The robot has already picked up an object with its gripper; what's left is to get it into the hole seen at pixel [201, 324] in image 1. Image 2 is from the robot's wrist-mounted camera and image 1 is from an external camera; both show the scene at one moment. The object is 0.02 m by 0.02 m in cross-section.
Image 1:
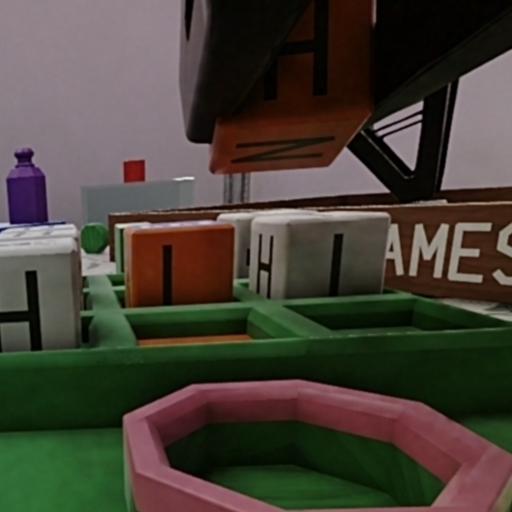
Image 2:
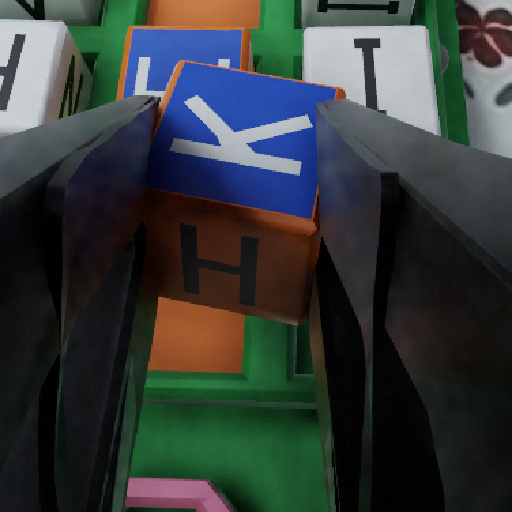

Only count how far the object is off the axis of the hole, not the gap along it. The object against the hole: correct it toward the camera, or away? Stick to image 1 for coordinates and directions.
toward the camera

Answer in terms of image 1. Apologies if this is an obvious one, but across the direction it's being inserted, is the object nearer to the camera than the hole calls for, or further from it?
further

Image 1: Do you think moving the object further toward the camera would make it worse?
No

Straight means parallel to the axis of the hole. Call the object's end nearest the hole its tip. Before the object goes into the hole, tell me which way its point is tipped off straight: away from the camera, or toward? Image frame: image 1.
Toward

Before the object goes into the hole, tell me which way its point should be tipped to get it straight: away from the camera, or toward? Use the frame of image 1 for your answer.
Away

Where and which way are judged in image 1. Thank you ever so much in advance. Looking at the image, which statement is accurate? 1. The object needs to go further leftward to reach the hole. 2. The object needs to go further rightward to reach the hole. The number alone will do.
1

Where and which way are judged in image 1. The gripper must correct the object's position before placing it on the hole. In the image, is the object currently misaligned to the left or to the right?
To the right
